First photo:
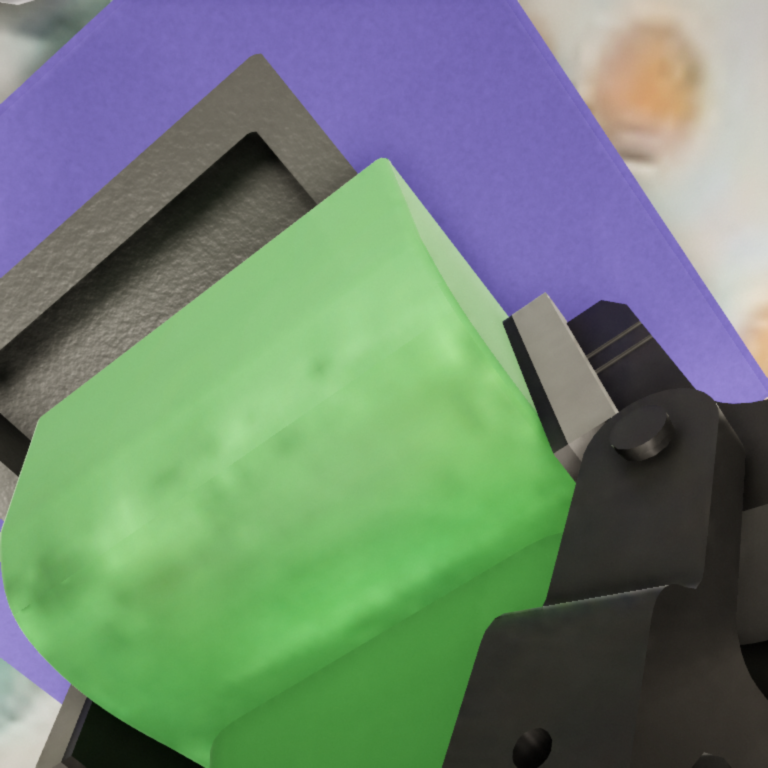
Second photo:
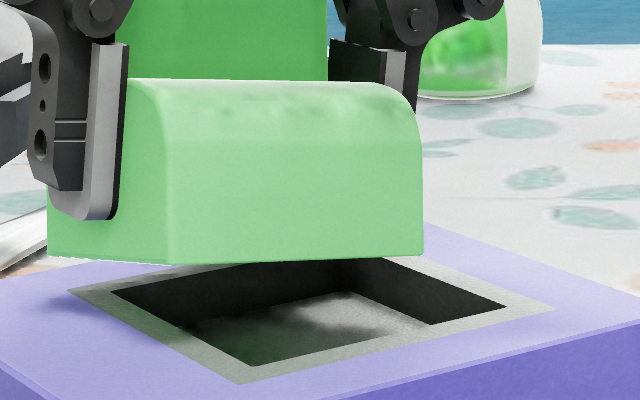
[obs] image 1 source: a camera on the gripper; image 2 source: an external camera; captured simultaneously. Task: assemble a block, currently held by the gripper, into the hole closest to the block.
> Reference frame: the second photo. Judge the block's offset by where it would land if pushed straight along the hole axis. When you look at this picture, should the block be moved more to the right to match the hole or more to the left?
right

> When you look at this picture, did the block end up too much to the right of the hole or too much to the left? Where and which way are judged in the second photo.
left

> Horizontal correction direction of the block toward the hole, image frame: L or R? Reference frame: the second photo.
R

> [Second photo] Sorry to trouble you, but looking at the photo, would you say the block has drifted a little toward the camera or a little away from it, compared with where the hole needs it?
away

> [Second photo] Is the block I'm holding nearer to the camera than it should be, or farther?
It's farther than it should be.

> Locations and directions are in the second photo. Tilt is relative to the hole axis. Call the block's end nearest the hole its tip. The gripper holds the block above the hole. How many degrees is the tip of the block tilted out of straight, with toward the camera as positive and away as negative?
+14°

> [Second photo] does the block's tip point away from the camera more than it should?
no
